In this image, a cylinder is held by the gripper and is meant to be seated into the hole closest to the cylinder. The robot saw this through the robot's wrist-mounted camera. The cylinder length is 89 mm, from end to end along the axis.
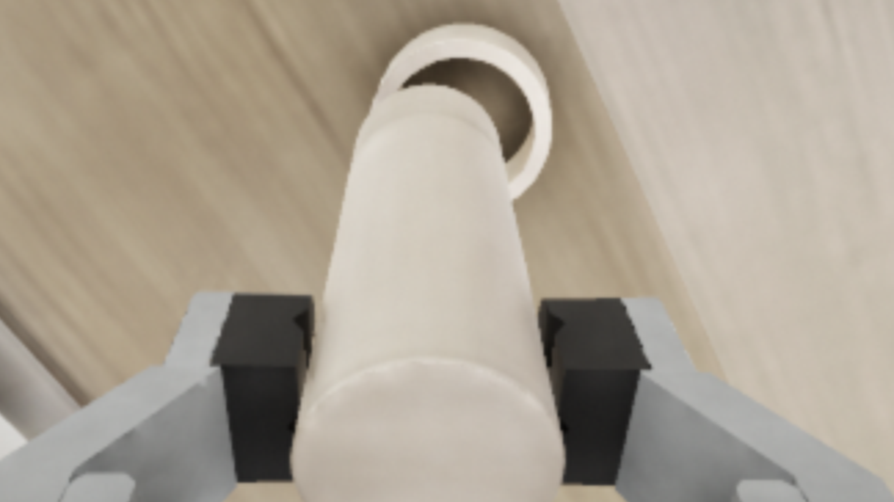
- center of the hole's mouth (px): (459, 133)
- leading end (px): (427, 155)
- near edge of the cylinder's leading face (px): (441, 84)
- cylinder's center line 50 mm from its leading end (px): (429, 281)
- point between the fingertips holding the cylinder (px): (425, 331)
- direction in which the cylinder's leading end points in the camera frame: [0.01, -0.51, 0.86]
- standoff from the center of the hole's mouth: 15 mm
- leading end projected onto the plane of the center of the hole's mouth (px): (433, 129)
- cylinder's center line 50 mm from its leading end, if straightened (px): (395, 281)
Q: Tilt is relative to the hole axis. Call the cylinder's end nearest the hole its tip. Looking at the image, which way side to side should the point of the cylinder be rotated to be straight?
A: Right
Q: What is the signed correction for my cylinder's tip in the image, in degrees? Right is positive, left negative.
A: 6°
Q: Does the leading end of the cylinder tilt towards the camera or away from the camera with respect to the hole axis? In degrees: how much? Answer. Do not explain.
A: away, 1°
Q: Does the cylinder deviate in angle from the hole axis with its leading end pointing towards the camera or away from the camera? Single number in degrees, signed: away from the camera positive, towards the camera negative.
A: 1
